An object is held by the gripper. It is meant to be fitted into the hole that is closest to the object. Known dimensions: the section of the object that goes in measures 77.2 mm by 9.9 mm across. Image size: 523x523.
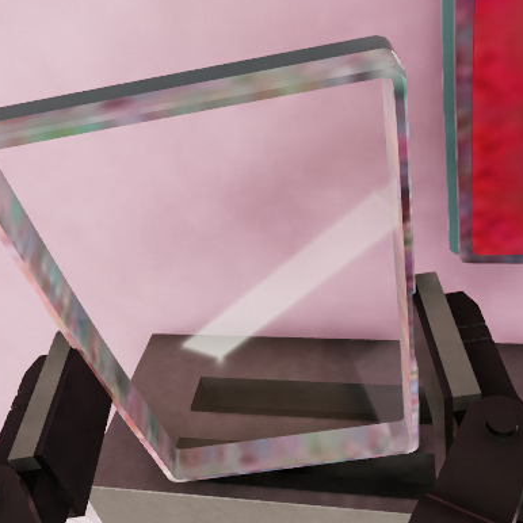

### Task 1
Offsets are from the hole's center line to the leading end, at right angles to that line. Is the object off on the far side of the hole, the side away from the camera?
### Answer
Yes
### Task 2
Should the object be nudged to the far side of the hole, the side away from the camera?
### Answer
No
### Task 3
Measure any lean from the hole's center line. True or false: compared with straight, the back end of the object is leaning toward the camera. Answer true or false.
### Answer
true
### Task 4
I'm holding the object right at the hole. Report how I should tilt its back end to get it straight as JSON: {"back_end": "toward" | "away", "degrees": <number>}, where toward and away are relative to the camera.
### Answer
{"back_end": "away", "degrees": 7}
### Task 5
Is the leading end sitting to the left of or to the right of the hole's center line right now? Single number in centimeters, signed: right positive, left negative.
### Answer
-0.09
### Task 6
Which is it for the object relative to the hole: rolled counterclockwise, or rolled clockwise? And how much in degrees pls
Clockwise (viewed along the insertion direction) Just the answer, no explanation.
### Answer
counterclockwise, 12°
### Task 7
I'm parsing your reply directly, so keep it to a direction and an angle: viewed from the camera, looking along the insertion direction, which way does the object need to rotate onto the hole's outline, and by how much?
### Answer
clockwise 12°
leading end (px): (292, 453)
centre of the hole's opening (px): (297, 466)
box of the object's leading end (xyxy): [171, 423, 417, 484]
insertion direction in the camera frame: [0.13, 0.80, 0.59]
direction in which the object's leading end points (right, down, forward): [0.13, 0.71, 0.69]
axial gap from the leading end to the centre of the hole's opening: 0.21 cm
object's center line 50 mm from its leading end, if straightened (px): (267, 340)
